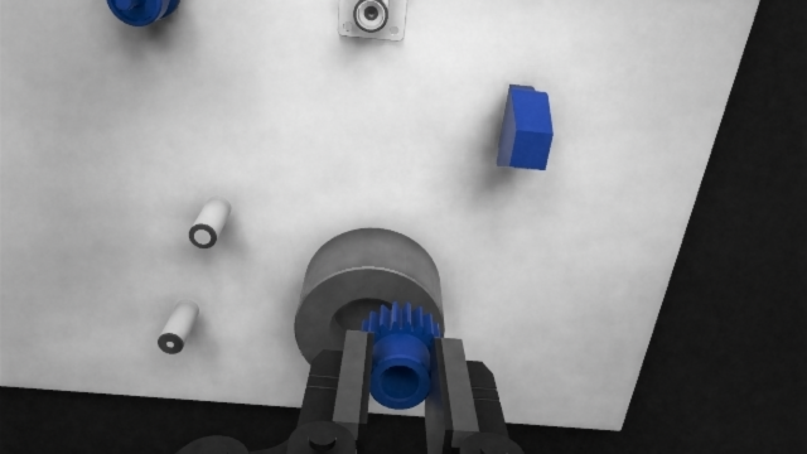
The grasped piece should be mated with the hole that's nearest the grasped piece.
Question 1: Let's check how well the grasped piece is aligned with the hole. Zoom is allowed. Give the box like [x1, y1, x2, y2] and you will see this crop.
[260, 220, 480, 440]
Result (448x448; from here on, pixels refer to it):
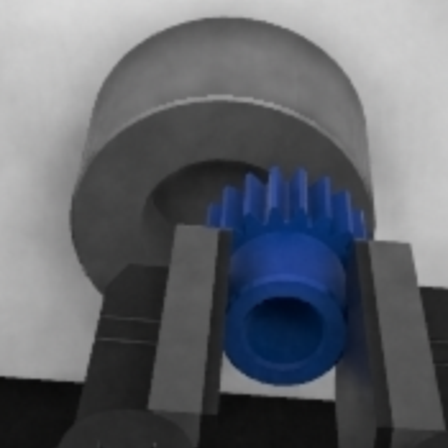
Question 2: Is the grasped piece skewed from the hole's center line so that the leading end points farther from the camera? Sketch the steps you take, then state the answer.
Leading end at (284,242)
20 mm back along its center line: (284,328)
If it were straight, that would be at (284,343)
The difference has a component of 14.3 px closer to the camera
At about 6.59 px/mm, that's 14.3 / 6.59 = 2.2 mm
Its back end leans asin(2.2 / 20) = 6° that way, so its leading end points farther from the camera
So: Yes
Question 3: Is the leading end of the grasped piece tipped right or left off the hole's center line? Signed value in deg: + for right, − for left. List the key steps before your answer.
Leading end at (284,242)
20 mm back along its center line: (284,328)
If it were straight, that would be at (284,343)
The difference has a component of 0.4 px left
At about 8.4 px/mm, that's 0.4 / 8.4 = 0.0 mm
Its back end leans asin(0.0 / 20) = 0° that way
So: 0
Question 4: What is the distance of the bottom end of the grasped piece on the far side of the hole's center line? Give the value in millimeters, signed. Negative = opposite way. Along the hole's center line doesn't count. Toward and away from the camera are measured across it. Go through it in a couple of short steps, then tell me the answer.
Leading end at (284,242), hole at (222,229)
Gap along the axis ≈ 13.1 mm
Pushed straight in, it lands at (284,186)
Its miss has a component of 44.7 px closer to the camera
Scale that way ≈ 5.83 px/mm
Offset = 44.7 / 5.83 = 7.7 mm
So: -7.7
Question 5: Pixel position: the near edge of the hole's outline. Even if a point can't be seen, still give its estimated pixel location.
(224,159)
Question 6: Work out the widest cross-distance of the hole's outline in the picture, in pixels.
166 px
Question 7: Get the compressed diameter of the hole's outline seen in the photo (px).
135 px
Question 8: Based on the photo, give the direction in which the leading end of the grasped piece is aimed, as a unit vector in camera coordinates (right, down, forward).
[-0.01, -0.36, 0.93]
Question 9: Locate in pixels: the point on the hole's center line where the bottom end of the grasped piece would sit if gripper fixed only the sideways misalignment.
(218,287)
